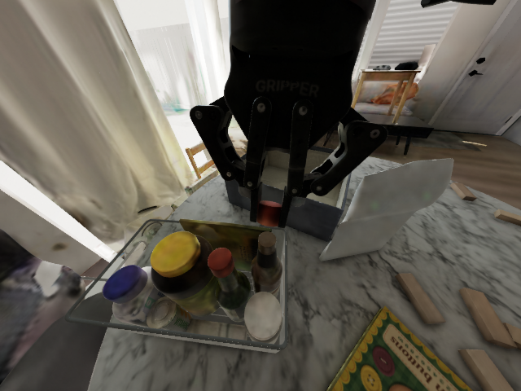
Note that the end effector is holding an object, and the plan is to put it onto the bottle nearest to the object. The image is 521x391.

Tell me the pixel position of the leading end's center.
[268, 221]
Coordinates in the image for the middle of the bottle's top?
[267, 238]
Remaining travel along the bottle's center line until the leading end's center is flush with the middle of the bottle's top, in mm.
32 mm
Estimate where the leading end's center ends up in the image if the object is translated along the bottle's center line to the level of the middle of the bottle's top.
[267, 238]
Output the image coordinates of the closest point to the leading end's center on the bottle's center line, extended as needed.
[267, 221]
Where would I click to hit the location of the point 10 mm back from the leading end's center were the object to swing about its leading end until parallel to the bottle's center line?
[268, 215]
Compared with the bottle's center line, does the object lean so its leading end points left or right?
left
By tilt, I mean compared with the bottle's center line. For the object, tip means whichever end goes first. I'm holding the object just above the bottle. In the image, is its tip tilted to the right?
No
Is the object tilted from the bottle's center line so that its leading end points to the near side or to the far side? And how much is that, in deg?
31° to the near side
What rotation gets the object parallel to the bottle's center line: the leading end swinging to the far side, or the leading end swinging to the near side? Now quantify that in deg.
31° to the far side
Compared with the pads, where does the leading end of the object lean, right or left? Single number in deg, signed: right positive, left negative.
-1
